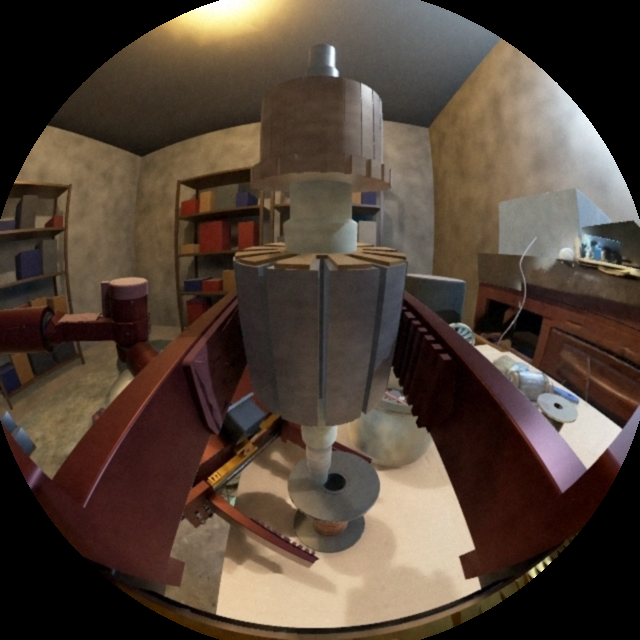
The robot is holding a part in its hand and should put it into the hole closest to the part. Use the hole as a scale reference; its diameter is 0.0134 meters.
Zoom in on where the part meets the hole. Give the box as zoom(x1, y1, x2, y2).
zoom(260, 420, 360, 520)
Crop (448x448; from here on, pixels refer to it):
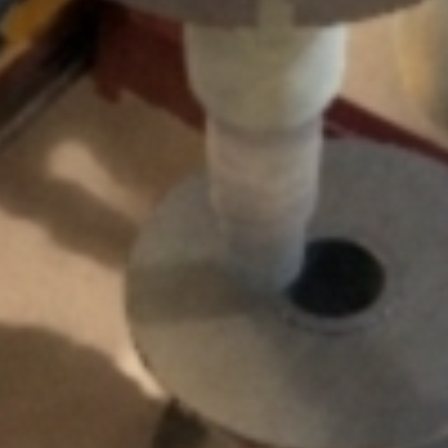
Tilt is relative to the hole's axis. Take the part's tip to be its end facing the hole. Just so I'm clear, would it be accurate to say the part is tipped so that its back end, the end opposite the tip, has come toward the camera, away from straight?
Yes
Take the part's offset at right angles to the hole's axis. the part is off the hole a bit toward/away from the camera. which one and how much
toward, 2.1 mm
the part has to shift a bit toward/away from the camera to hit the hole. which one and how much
away, 2.1 mm
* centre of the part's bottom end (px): (263, 262)
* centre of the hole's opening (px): (332, 276)
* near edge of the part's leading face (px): (260, 295)
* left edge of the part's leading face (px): (224, 259)
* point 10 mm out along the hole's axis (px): (337, 234)
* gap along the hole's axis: 5.6 mm
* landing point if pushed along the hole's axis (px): (262, 285)
